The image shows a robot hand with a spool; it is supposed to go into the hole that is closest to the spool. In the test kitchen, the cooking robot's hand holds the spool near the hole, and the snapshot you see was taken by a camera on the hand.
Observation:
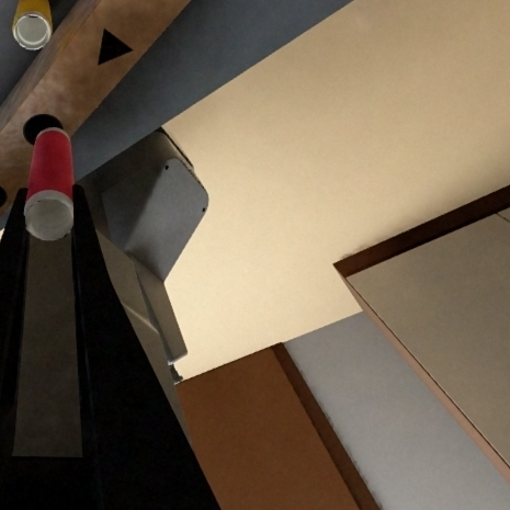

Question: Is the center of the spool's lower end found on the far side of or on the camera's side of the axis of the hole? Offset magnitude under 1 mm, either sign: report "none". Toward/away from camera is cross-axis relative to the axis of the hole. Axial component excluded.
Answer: camera's side

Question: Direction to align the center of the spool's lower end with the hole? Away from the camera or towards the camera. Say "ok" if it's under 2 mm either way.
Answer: away

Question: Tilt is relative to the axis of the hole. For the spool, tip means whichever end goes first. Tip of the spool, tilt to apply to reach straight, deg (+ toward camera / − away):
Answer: 10°

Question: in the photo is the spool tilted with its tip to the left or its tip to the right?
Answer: right

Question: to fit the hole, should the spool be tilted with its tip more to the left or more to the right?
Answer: left

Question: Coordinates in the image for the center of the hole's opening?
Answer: (43, 131)

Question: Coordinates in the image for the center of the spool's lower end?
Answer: (52, 143)

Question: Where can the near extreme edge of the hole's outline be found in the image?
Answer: (42, 115)

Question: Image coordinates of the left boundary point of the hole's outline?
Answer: (24, 132)

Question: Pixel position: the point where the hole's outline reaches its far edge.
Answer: (43, 146)

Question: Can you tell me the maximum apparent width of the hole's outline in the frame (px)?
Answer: 37 px

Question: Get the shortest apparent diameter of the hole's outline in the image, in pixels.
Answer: 31 px

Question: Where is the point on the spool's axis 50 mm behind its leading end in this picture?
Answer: (50, 205)

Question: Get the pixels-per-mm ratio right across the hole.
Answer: 1.7

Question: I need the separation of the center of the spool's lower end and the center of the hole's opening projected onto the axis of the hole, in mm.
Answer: 30 mm

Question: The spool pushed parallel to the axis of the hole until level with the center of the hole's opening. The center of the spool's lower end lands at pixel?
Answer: (50, 111)
